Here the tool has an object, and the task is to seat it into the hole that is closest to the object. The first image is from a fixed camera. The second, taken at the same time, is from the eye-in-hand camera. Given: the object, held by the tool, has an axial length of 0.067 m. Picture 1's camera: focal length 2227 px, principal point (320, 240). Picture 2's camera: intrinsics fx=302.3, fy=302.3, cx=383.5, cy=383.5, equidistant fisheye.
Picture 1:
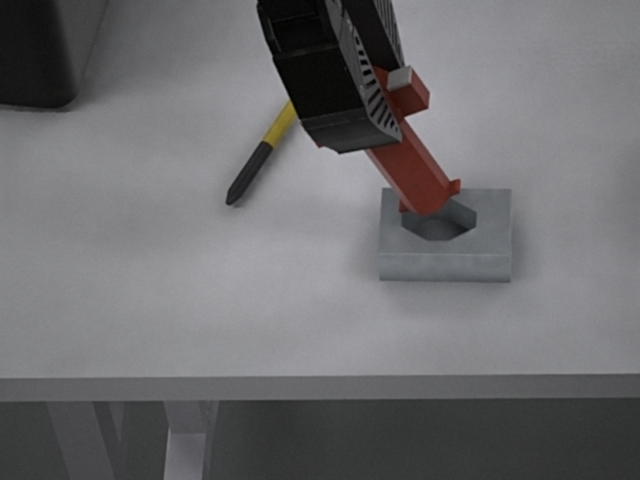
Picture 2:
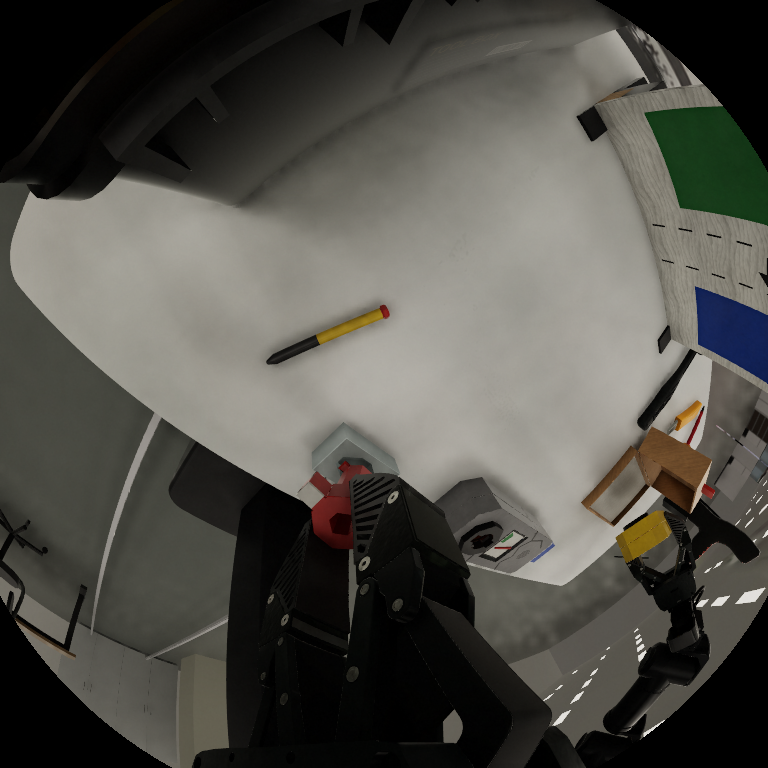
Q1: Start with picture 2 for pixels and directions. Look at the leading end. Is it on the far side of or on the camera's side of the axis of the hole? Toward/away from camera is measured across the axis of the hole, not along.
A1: Camera's side
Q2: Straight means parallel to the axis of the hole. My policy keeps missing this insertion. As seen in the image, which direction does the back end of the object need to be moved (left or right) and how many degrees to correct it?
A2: Right, 11 degrees
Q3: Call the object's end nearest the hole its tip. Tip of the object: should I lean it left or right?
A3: Left.
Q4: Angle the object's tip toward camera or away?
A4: toward
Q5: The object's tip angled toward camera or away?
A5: away
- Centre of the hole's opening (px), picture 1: (438, 219)
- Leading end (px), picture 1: (432, 199)
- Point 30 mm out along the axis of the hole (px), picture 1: (436, 175)
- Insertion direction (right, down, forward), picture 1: [0.08, 0.61, 0.79]
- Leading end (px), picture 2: (357, 477)
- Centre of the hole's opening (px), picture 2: (355, 470)
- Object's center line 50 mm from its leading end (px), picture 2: (347, 509)
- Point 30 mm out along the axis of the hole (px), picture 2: (362, 500)
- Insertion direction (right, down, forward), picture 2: [-0.22, -0.43, 0.87]
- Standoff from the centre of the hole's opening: 10.9 mm
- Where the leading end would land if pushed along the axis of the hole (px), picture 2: (355, 467)
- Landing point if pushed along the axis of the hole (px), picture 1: (433, 214)
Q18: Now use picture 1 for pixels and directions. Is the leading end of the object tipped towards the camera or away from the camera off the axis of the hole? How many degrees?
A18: Towards, 9°
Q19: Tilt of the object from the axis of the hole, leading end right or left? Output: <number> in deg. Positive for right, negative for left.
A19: 26
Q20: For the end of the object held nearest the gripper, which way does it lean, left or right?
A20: left
